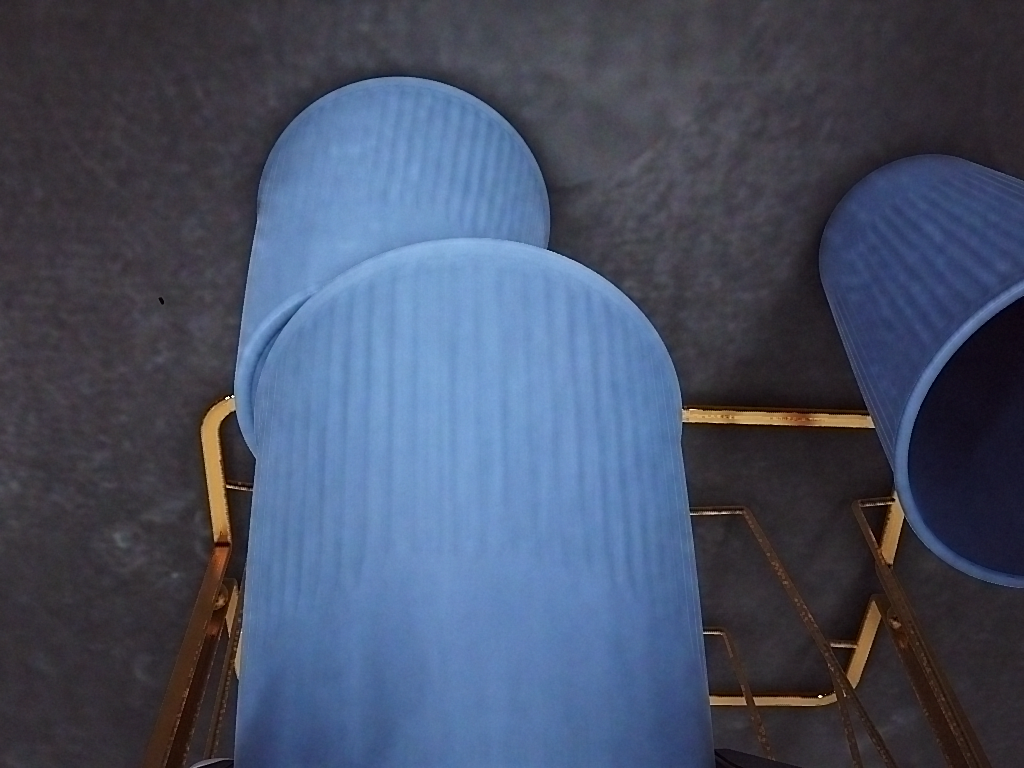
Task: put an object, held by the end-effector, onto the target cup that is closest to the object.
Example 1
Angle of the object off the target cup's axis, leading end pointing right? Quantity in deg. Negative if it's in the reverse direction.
-1
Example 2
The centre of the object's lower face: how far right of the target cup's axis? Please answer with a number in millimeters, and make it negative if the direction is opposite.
19
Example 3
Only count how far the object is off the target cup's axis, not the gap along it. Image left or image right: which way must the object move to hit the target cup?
Image left
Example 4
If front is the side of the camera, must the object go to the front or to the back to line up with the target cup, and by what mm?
To the front, 1 mm.
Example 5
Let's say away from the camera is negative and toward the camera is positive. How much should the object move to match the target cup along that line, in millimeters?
+1 mm
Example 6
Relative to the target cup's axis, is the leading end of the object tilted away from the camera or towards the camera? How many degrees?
1° towards
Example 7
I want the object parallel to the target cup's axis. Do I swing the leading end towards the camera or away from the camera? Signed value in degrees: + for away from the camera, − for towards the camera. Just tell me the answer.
1
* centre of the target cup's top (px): [375, 408]
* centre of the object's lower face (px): [470, 432]
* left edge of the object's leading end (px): [255, 417]
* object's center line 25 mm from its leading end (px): [471, 508]
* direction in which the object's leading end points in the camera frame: [-0.04, -0.50, 0.86]
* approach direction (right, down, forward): [-0.03, -0.48, 0.87]
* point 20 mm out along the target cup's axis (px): [366, 463]
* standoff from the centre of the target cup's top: 5 mm
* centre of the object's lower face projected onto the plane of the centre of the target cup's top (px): [470, 420]
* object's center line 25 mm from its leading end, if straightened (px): [469, 505]
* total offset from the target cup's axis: 19 mm
